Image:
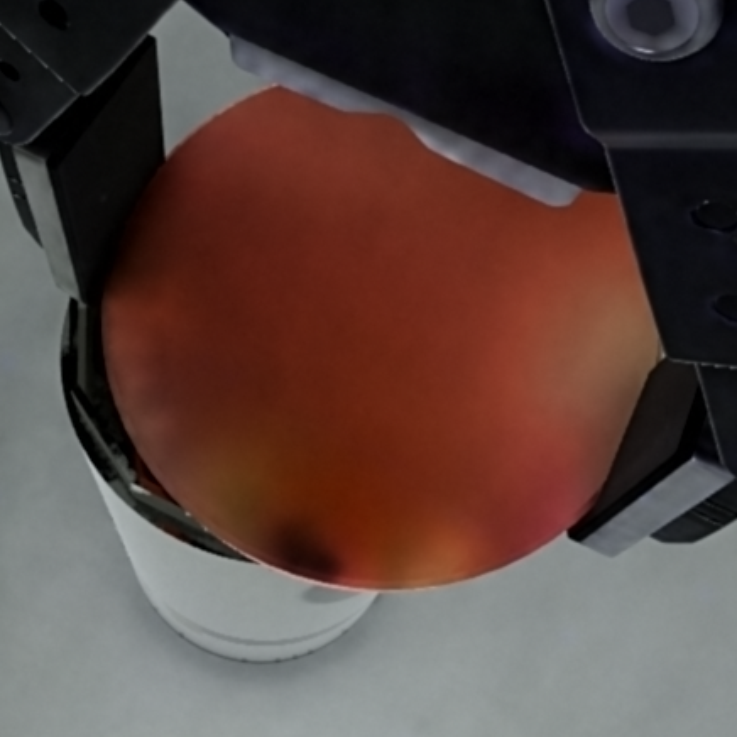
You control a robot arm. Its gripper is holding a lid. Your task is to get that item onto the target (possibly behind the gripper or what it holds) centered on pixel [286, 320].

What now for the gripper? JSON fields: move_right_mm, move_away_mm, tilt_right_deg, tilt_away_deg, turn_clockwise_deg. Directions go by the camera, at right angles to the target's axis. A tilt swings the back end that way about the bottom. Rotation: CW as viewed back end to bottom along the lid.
{"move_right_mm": -13.1, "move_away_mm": 2.0, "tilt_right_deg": 3, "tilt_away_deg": 6, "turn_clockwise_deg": 0}
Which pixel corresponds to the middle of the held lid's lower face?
(374, 327)
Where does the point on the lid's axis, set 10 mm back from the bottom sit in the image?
(379, 302)
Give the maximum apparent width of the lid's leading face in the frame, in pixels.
519 px
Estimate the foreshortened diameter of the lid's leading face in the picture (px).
484 px
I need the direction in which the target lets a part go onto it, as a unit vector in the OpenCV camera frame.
[-0.05, 0.41, 0.91]
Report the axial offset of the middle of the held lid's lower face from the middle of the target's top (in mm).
8.0 mm
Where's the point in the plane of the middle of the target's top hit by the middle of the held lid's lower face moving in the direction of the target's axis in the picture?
(367, 350)
